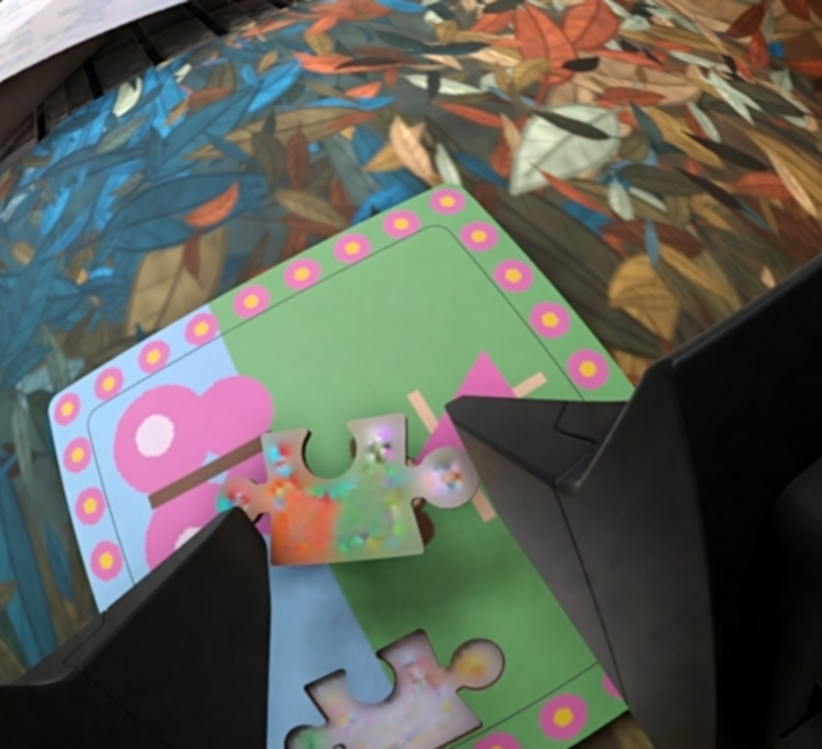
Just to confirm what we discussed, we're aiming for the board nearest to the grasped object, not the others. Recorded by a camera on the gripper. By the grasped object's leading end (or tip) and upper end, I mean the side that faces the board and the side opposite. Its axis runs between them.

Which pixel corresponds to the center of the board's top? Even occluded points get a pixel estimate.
(356, 506)

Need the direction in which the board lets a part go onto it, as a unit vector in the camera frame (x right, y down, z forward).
[0.17, 0.42, 0.89]

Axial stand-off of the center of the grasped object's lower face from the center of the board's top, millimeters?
Hard to tell from nearly end-on: roughly 9 to 22 mm. A look from the side would help.

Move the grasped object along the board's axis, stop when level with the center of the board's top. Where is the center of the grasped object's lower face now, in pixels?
(357, 510)

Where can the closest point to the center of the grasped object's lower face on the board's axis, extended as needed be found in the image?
(340, 487)

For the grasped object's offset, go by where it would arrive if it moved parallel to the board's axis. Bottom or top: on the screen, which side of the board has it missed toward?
bottom

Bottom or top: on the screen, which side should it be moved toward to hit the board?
top

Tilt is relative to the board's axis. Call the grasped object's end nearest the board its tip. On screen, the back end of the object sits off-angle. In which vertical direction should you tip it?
Up

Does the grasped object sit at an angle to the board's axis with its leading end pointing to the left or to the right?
right

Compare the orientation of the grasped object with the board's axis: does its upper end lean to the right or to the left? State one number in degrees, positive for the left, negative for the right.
6
